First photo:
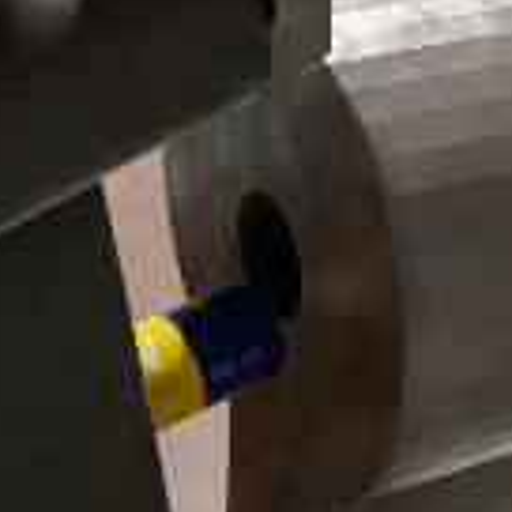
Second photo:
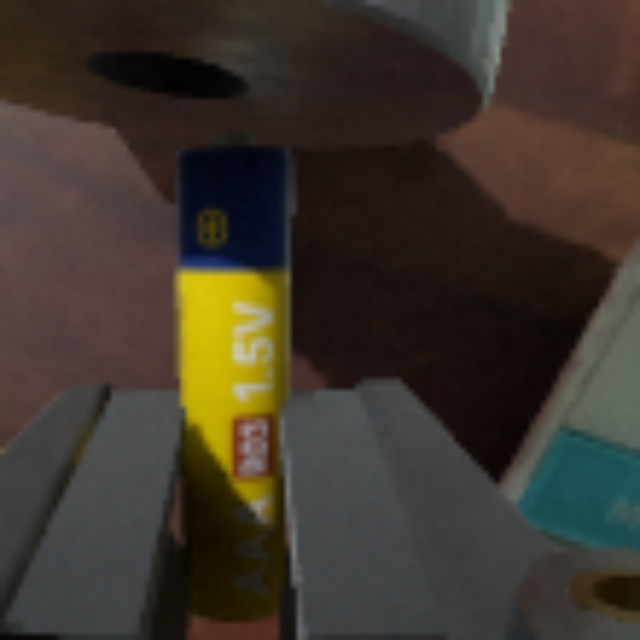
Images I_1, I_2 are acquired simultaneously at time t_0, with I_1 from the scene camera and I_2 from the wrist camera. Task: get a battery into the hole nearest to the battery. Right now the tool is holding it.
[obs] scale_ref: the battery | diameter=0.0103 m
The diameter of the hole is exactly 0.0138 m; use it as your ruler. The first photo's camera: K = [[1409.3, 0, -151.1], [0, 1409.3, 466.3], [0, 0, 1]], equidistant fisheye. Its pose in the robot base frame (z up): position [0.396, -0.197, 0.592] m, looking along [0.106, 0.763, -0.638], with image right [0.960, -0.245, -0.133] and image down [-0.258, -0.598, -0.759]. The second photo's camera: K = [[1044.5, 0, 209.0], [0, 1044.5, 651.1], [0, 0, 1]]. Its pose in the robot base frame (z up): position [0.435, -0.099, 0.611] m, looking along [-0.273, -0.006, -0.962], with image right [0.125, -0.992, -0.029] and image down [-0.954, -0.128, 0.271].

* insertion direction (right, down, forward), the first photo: [0.96, -0.26, 0.11]
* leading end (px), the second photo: (234, 132)

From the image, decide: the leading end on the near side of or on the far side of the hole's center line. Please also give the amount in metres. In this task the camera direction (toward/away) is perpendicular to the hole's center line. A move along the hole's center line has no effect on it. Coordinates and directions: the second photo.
0.0032 m to the far side

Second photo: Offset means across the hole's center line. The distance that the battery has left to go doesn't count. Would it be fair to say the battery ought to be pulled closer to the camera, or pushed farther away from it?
pulled
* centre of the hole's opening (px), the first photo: (268, 255)
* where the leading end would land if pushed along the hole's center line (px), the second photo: (238, 95)
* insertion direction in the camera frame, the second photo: [0.12, -0.95, -0.27]
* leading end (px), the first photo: (269, 320)

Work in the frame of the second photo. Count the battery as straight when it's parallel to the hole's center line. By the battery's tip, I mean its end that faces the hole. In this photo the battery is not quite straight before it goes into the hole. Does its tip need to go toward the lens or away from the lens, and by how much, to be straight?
Away from the lens, 6°
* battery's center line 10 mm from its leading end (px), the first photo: (186, 360)
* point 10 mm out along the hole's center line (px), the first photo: (180, 276)
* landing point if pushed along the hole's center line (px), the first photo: (294, 314)
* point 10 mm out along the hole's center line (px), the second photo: (154, 205)

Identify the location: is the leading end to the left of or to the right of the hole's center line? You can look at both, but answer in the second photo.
right

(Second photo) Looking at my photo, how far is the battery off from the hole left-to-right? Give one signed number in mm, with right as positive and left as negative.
+6.1 mm
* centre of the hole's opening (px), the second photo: (167, 76)

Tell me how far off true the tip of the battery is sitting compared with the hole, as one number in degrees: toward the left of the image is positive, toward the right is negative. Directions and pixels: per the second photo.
8°

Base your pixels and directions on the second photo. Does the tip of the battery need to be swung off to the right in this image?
Yes.
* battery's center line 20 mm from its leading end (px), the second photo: (233, 368)

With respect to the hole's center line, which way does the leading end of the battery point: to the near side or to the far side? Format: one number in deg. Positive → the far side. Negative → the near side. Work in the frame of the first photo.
+2

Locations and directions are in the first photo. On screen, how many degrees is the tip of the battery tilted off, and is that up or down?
10°, up

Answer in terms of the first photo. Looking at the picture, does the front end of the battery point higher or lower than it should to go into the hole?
higher
